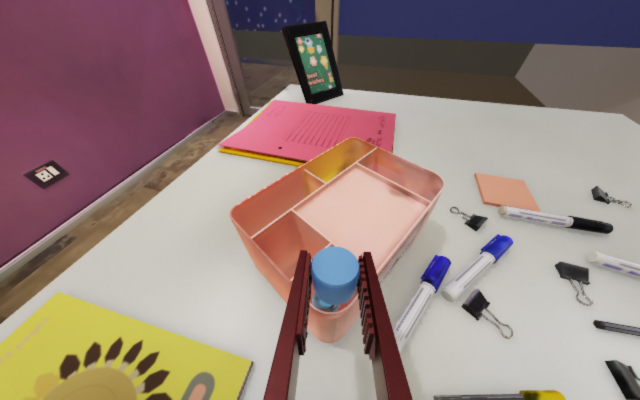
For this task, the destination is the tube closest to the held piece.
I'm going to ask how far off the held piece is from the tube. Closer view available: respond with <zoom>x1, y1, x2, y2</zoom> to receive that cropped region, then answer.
<zoom>290, 250, 400, 360</zoom>
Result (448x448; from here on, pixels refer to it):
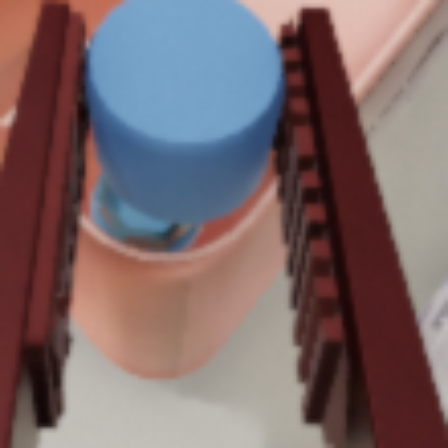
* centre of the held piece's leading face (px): x=180, y=146
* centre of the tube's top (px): x=149, y=184
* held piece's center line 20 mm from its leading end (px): x=184, y=61
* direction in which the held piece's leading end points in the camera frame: [0.02, 0.82, 0.57]
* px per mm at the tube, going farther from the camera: 5.3
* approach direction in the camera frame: [0.01, 0.68, 0.73]
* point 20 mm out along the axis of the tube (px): x=151, y=146
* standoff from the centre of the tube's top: 45 mm
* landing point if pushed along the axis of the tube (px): x=170, y=235

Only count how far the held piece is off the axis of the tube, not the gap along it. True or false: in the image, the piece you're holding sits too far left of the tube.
False

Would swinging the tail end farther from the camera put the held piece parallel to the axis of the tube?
no

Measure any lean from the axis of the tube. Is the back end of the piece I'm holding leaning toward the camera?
No.

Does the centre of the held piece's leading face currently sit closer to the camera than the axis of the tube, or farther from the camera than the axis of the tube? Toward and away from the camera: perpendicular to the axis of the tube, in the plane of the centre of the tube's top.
closer

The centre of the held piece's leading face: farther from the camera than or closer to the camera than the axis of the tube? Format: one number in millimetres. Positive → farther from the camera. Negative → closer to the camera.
-9
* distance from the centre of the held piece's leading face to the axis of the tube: 10 mm
